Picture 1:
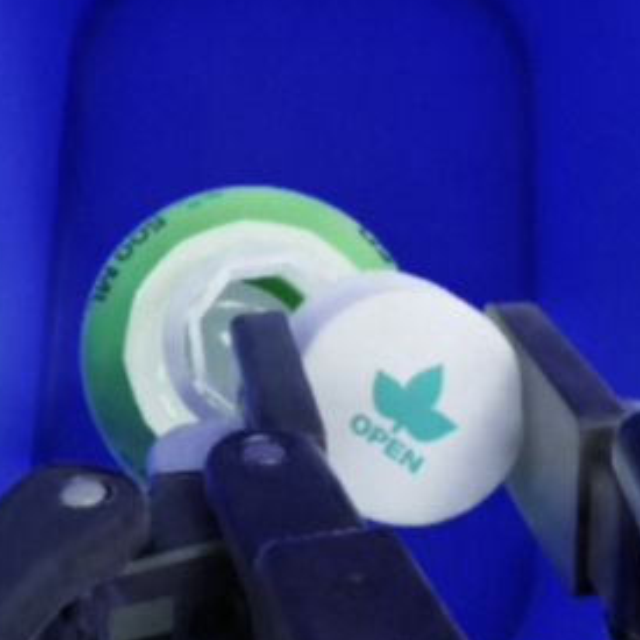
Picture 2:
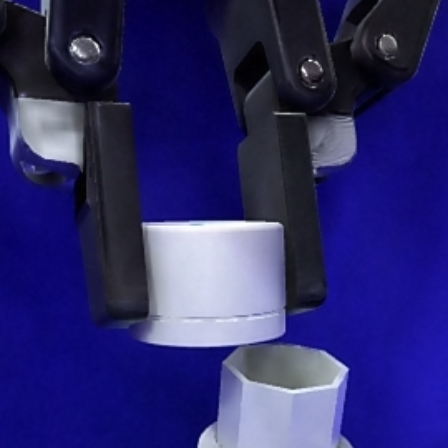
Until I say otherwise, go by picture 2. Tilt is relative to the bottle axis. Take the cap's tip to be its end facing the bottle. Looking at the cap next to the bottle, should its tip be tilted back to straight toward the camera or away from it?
Its tip should be tilted back away from the camera.
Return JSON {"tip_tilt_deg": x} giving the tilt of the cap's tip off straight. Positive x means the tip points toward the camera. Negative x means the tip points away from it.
{"tip_tilt_deg": 11}
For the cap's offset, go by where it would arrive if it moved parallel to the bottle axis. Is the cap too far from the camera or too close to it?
Too far from the camera, by 0.8 mm.
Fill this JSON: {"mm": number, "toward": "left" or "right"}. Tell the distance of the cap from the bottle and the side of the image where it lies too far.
{"mm": 15.6, "toward": "left"}
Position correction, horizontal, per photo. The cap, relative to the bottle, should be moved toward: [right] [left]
Right
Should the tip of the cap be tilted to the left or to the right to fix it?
The tip should be tilted to the left.
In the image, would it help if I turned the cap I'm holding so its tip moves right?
No
